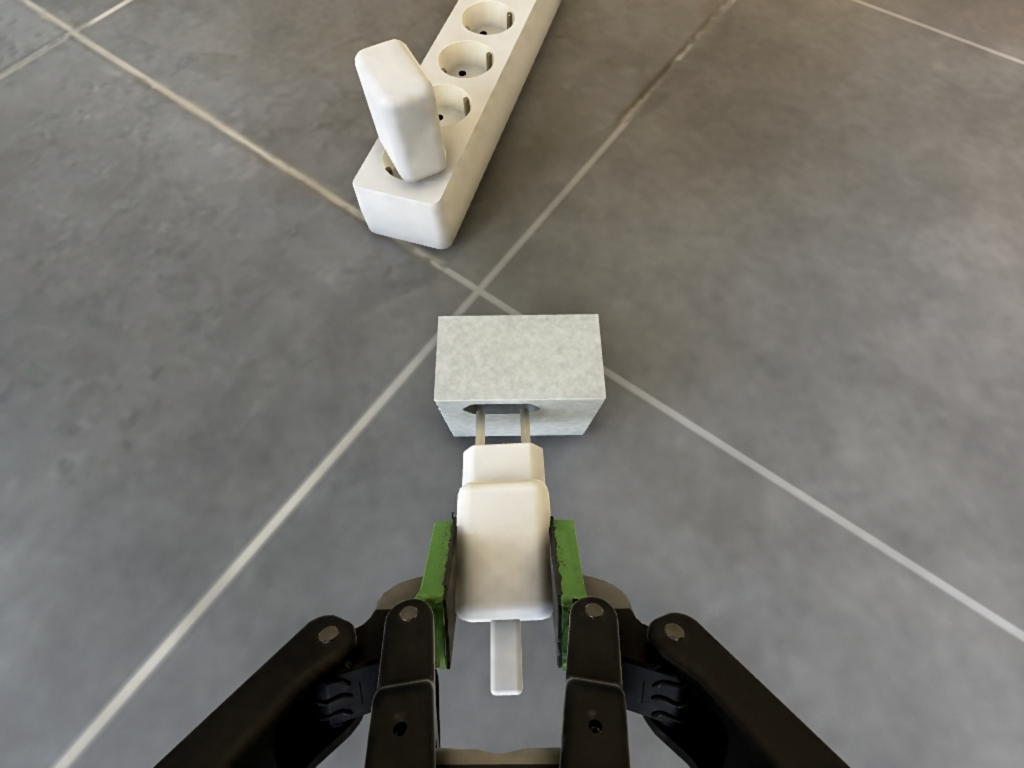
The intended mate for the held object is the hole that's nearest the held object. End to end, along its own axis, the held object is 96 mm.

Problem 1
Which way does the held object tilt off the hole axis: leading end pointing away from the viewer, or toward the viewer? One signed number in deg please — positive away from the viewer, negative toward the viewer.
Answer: 12
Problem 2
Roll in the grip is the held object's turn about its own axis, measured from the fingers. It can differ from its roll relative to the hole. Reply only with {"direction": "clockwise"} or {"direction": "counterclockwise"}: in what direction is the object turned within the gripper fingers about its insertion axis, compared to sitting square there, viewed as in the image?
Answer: {"direction": "counterclockwise"}
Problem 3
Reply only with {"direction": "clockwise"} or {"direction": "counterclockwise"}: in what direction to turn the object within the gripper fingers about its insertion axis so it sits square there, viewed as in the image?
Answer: {"direction": "clockwise"}
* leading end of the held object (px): (502, 411)
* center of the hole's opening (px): (501, 409)
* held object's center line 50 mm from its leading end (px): (504, 535)
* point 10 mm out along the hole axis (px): (501, 432)
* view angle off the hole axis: 73°
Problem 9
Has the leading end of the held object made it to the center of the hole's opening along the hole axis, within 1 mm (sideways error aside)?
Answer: yes
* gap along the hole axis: 0.9 mm
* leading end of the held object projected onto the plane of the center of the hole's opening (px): (502, 409)
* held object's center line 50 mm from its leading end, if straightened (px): (503, 538)
